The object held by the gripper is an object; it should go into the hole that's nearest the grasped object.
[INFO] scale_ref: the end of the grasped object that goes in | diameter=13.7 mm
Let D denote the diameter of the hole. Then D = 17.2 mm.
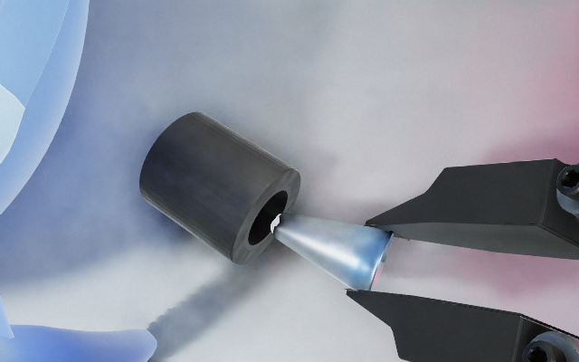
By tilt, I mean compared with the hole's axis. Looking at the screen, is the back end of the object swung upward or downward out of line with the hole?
upward

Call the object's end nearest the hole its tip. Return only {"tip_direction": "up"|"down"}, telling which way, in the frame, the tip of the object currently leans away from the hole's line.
{"tip_direction": "down"}

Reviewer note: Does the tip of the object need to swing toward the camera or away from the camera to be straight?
The tip needs to swing 2° away from the camera.

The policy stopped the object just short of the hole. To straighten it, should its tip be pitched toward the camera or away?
Its tip should be pitched away from the camera.

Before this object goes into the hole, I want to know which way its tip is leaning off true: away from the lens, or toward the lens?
Toward the lens
